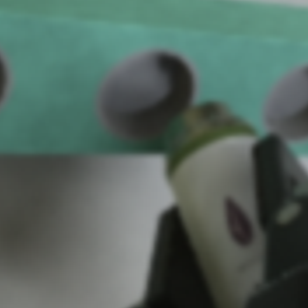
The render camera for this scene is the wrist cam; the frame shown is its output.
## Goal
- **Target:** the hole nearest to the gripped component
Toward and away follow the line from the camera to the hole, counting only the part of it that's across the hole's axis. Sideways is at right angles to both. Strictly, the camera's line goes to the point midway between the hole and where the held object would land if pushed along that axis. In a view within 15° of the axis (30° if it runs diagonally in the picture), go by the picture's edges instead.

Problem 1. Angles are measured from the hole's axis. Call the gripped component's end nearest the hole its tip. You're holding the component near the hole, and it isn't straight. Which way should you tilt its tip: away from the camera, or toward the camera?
away
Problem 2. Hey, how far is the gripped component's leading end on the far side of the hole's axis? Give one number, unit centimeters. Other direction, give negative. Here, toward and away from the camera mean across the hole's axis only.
0.6
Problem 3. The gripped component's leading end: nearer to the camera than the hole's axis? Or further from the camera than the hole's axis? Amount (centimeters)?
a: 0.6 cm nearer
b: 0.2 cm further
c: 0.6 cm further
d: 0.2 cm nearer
c
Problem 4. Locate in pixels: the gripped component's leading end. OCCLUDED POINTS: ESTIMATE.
(198,125)
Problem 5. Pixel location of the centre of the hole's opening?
(148,95)
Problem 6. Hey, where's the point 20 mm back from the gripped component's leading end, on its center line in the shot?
(230,195)
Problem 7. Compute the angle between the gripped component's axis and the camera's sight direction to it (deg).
60
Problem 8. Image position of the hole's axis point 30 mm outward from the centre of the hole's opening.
(188,170)
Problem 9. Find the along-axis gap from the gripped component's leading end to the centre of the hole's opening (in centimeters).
1.2
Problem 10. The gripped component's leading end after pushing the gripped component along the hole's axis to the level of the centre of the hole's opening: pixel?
(182,98)
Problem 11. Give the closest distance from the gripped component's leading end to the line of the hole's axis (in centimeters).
1.0
